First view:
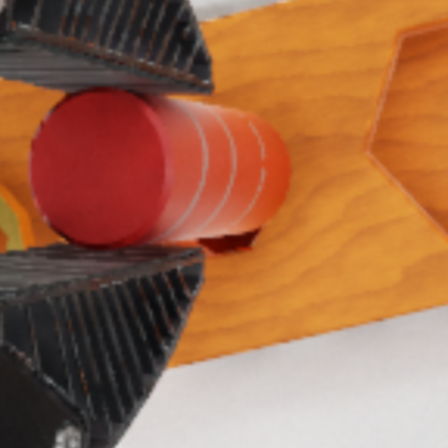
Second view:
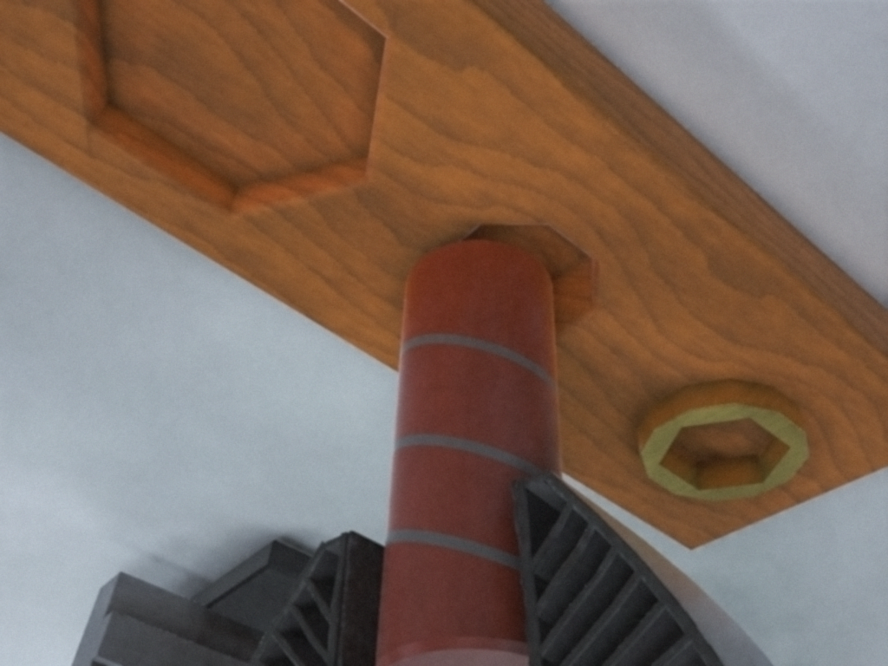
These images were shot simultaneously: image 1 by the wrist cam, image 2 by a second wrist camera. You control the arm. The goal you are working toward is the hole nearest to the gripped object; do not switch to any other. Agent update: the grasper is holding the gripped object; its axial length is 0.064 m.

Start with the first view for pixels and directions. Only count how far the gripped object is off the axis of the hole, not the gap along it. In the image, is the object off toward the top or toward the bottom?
Top

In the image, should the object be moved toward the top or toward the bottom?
Bottom

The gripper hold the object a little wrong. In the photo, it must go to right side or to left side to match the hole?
Left side

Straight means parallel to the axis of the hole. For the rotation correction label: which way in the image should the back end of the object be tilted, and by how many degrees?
Right, 5.5°

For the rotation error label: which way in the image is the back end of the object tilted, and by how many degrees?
Left, 5.5°

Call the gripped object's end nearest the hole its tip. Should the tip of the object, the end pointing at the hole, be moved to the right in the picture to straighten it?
No
